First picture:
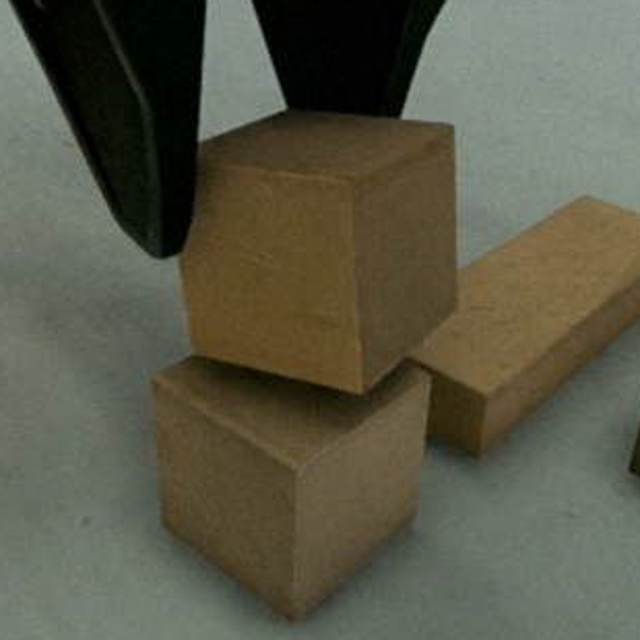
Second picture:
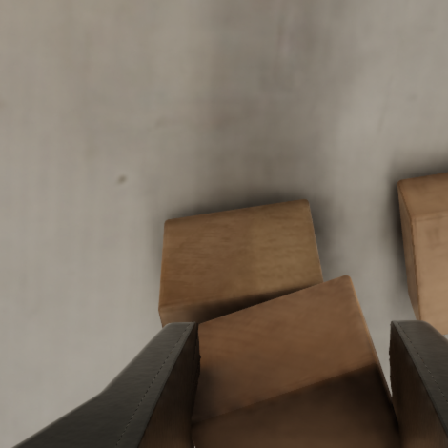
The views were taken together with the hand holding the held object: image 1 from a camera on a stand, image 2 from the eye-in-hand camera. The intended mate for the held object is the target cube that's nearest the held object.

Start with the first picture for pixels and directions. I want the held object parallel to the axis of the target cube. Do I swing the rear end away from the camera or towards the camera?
Towards
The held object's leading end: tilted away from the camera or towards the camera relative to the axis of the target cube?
Towards
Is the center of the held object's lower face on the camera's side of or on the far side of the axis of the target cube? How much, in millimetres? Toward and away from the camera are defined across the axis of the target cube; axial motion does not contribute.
Far side, 5.7 mm
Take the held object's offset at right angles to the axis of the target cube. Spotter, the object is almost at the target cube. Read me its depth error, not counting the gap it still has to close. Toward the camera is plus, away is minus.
-5.7 mm
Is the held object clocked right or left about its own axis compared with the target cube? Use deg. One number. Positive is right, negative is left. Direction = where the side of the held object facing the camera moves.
10
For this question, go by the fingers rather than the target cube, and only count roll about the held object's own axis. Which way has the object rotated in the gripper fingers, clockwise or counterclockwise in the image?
Counterclockwise
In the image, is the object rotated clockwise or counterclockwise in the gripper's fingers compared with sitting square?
counterclockwise
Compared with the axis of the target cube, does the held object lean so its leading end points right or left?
Right
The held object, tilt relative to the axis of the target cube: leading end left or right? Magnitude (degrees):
Right, 6 degrees
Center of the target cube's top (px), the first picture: (294, 373)
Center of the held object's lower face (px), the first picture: (329, 332)
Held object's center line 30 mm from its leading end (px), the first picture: (314, 138)
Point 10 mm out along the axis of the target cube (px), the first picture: (295, 316)
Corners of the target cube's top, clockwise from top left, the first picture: (146, 374), (293, 298), (436, 373), (296, 470)
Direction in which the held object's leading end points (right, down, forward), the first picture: [0.03, 0.91, 0.41]
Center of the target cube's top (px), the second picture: (252, 360)
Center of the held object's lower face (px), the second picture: (295, 367)
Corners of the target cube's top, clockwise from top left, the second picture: (155, 308), (325, 283), (342, 409), (185, 433)
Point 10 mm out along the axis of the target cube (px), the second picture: (255, 398)
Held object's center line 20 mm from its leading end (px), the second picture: (305, 433)
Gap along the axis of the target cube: 3.8 mm
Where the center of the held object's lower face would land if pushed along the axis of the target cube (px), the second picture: (293, 354)
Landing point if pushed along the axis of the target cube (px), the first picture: (328, 353)
